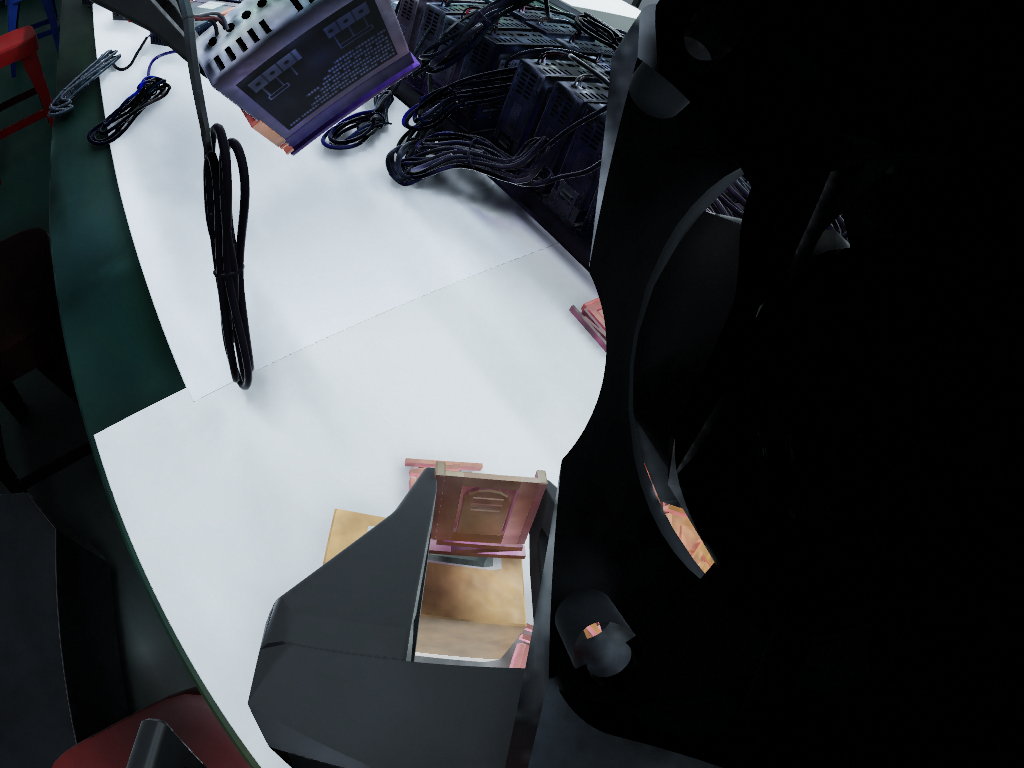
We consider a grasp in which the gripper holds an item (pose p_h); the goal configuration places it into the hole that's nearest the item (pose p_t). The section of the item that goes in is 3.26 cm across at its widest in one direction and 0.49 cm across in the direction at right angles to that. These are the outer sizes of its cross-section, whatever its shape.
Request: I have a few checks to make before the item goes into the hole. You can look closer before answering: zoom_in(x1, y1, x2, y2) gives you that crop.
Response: zoom_in(360, 360, 660, 660)
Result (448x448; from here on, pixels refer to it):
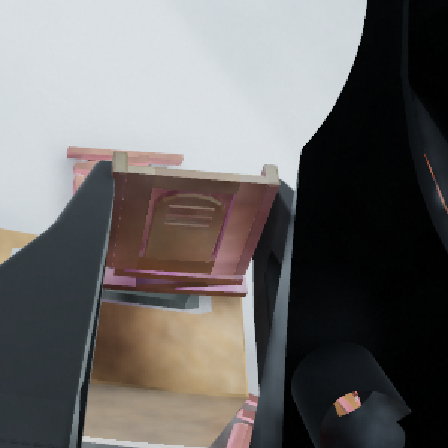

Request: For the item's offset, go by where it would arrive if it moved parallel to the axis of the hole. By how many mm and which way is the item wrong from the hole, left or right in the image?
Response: 10.9 mm right

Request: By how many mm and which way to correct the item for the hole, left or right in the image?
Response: 10.9 mm left

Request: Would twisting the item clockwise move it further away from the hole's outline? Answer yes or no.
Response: No

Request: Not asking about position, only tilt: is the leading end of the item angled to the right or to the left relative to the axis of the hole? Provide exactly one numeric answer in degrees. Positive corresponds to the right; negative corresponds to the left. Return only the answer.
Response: 5

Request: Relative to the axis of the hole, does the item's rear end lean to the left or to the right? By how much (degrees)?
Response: left, 5°

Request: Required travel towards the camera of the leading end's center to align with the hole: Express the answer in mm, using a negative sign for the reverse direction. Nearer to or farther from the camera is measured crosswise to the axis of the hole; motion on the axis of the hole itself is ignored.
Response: 2.6

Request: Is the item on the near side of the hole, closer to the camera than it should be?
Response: No
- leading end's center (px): (167, 285)
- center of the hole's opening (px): (111, 281)
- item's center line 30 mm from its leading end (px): (191, 191)
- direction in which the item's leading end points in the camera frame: [-0.20, 0.79, 0.59]
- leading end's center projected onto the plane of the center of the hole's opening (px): (164, 290)
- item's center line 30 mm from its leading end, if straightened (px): (205, 197)
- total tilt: 5°
